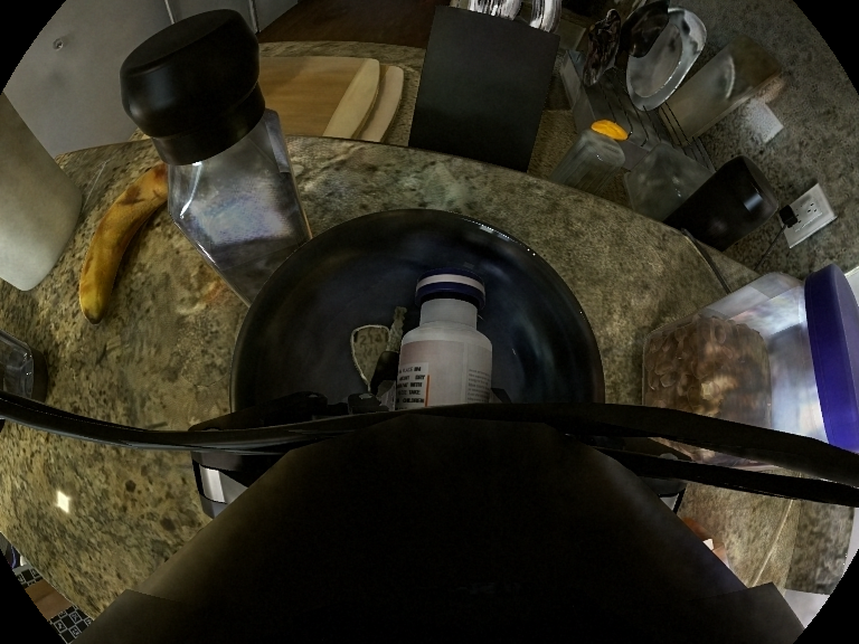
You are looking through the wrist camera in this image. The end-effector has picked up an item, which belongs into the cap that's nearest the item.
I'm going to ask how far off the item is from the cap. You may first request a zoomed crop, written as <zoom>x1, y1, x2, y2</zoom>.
<zoom>380, 270, 560, 450</zoom>
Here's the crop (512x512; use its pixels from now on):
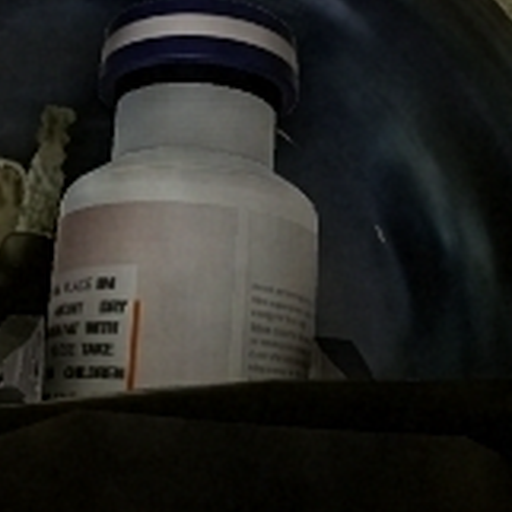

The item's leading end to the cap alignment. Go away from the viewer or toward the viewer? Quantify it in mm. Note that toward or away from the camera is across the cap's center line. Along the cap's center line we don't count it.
1.6 mm toward
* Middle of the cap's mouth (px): [197, 98]
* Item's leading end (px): [195, 113]
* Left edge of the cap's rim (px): [109, 93]
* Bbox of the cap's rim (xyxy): [110, 62, 285, 129]
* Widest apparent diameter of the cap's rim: 175 px
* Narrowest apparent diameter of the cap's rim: 67 px
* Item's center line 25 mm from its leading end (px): [187, 235]
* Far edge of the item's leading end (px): [194, 140]
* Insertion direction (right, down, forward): [0.08, -0.94, 0.33]
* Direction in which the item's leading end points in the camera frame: [0.08, -0.94, 0.32]
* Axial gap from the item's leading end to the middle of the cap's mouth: 2.6 mm
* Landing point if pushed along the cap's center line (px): [196, 101]
